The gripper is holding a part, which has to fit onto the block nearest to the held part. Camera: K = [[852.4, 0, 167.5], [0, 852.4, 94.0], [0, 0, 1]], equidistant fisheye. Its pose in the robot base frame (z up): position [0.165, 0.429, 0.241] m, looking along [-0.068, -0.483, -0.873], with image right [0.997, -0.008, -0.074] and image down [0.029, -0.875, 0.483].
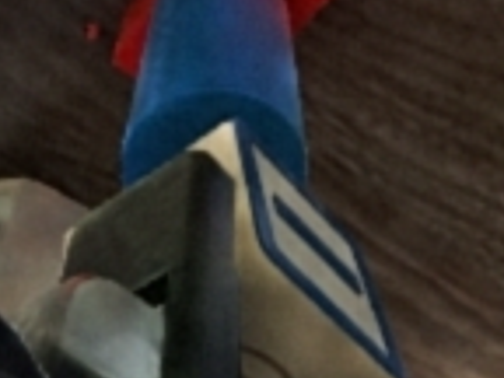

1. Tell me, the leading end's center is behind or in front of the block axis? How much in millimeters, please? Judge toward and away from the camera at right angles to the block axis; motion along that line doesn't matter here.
behind, 0.5 mm

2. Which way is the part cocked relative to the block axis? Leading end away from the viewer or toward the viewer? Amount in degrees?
away, 1°

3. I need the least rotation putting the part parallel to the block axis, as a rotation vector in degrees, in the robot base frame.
[1, -6, 0]

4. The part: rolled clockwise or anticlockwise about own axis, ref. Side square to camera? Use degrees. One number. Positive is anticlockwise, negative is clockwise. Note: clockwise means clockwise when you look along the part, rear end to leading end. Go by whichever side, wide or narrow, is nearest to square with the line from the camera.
33

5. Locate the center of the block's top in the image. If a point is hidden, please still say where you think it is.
(213, 175)

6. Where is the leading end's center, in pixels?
(212, 240)

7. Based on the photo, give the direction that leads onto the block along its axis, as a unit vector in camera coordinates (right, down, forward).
[0.07, -0.48, 0.87]

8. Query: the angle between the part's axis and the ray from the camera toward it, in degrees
38°

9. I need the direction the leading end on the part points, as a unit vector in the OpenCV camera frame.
[-0.02, -0.47, 0.88]

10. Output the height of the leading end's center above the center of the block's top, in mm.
15.4 mm

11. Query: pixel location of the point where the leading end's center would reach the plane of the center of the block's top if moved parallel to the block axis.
(215, 178)
